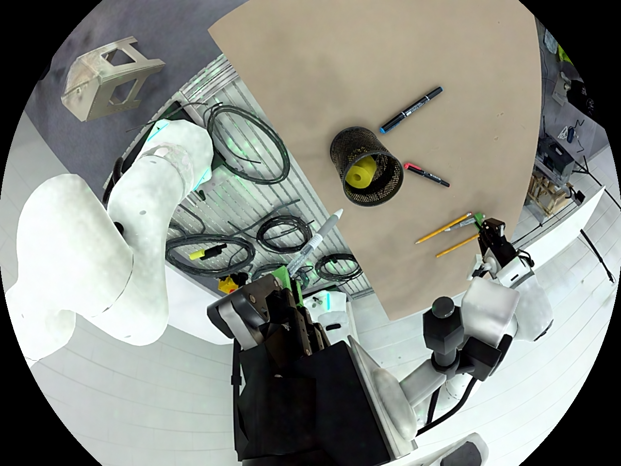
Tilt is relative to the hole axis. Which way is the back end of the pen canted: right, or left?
It's canted left.
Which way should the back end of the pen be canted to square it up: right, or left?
It should be canted right.
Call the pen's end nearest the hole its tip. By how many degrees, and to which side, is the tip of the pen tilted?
9° to the right
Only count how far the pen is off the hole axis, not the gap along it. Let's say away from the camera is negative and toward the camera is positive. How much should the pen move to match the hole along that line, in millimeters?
+3.7 mm
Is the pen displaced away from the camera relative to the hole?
Yes
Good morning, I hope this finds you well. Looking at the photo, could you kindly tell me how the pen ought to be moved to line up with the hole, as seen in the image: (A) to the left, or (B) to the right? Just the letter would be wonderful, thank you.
A
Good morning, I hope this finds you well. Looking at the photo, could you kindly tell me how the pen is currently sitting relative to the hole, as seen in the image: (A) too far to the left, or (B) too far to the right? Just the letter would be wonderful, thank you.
B
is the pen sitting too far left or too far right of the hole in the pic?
too far right
